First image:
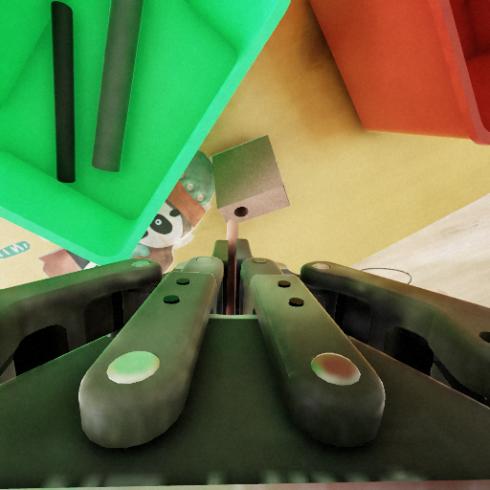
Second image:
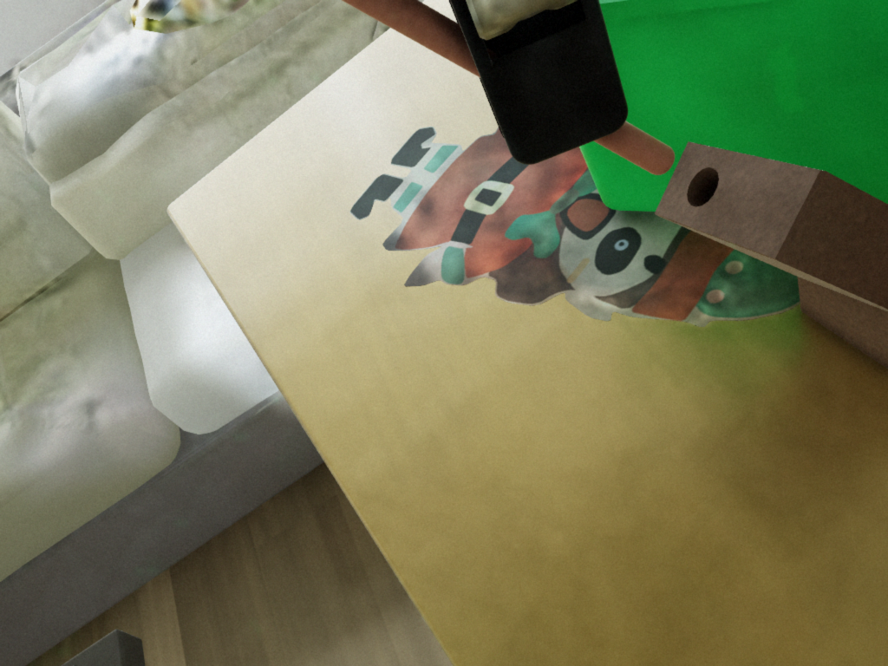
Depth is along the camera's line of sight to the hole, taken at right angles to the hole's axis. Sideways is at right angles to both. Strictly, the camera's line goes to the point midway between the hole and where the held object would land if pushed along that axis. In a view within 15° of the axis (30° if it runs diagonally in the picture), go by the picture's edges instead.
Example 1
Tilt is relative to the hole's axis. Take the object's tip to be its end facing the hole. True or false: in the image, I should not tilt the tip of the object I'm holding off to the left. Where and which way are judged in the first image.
False
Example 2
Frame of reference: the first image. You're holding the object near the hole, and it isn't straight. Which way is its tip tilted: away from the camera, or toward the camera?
away
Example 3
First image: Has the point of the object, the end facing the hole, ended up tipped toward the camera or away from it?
Away from it
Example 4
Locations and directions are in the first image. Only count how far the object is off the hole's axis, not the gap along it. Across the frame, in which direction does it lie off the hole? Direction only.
left
